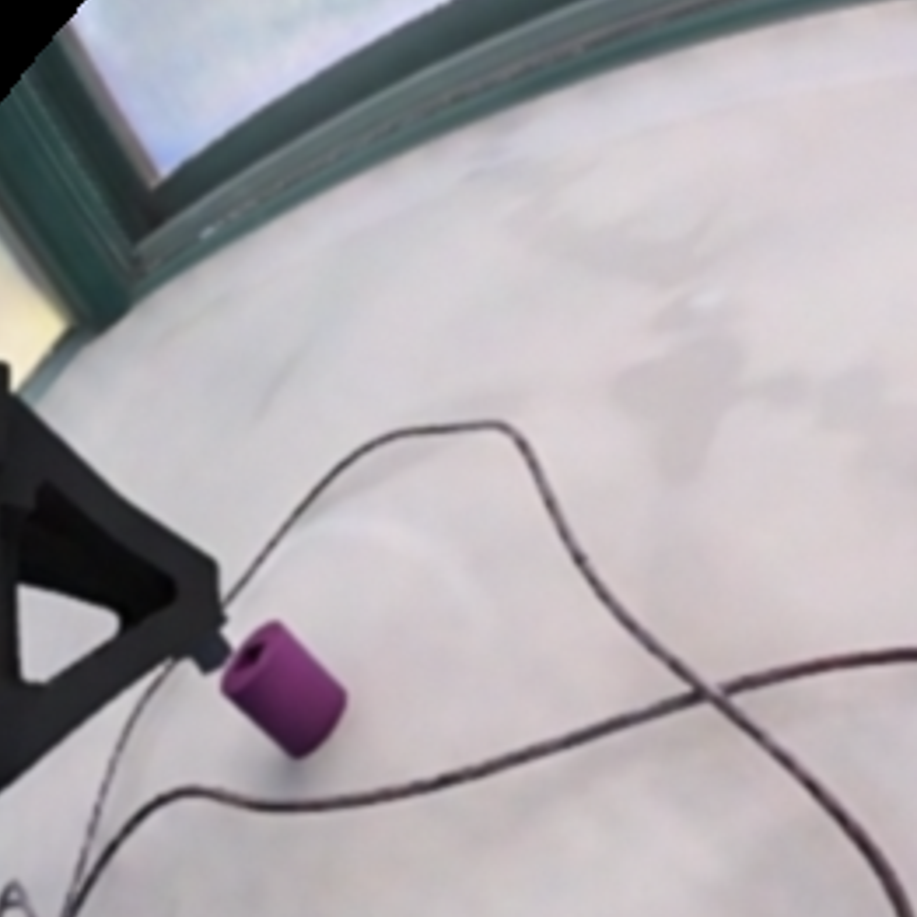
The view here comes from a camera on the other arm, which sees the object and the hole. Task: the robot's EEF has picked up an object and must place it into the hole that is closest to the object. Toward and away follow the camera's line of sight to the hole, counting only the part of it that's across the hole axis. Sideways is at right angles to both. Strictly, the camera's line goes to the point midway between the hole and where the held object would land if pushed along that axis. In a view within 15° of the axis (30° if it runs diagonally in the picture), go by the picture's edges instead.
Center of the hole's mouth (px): [250, 656]
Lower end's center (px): [219, 663]
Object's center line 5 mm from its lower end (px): [207, 647]
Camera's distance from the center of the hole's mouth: 29.5 cm
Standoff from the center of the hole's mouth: 4.9 mm
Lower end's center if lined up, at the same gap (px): [237, 643]
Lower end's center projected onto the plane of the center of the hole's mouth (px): [232, 676]
